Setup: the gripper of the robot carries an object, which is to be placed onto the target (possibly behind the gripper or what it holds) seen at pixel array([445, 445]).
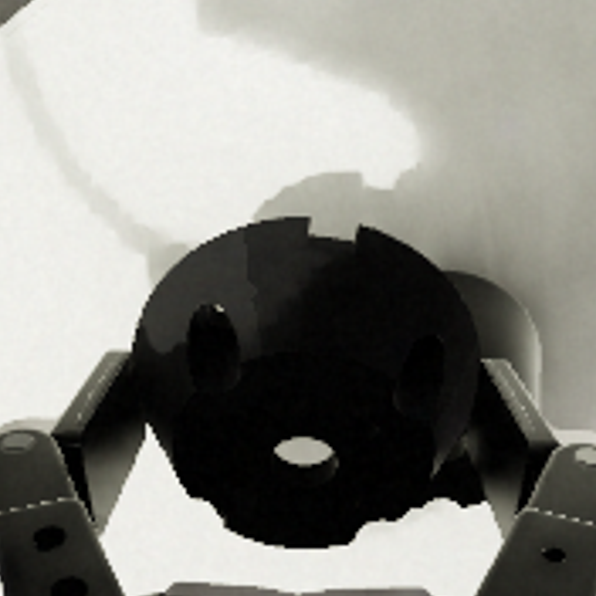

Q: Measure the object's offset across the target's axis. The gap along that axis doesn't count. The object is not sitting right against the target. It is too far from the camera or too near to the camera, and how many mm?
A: Too near to the camera, by 28.3 mm.

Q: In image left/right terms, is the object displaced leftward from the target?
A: Yes

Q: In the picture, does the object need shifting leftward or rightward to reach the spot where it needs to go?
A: It needs shifting rightward.

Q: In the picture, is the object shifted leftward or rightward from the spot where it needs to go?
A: It's shifted leftward.

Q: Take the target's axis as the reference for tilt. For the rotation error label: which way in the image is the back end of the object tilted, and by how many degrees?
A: Right, 5°
